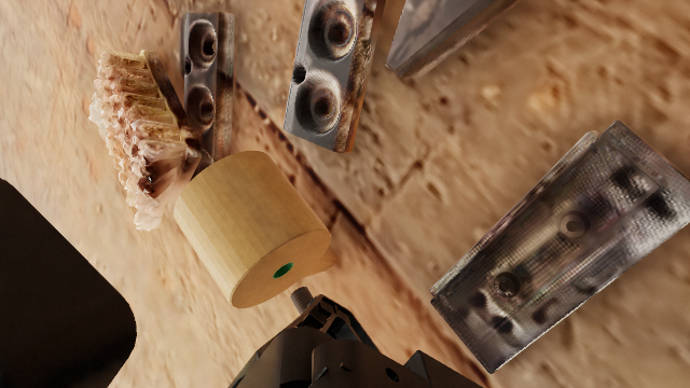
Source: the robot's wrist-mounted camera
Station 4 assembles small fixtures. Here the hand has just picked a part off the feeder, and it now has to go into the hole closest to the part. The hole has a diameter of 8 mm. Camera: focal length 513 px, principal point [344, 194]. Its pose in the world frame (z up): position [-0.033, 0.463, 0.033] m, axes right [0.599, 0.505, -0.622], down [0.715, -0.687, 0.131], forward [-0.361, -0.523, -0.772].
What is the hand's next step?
Swing the part's tail end 5° right, pivoting on its leading end. Shift the part 3 mm to the near side. Then slide it straight in.

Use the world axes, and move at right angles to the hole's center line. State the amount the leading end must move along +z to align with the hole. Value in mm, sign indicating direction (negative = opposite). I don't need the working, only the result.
2

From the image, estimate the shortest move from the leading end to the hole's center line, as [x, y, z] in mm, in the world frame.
[0.0, 2.4, 2.3]

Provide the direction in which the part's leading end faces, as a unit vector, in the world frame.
[-1.00, 0.05, -0.07]

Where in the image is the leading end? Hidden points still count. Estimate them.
[298, 291]

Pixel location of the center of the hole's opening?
[283, 270]

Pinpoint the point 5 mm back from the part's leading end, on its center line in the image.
[305, 303]

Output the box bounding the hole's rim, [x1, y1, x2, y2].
[273, 263, 292, 278]

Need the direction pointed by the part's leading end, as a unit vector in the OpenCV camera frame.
[-0.53, -0.76, 0.38]

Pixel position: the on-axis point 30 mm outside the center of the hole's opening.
[334, 341]

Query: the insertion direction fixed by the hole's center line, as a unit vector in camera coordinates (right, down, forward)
[-0.60, -0.71, 0.36]

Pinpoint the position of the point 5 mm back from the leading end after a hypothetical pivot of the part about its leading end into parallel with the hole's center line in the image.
[306, 302]

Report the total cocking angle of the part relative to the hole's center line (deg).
5°
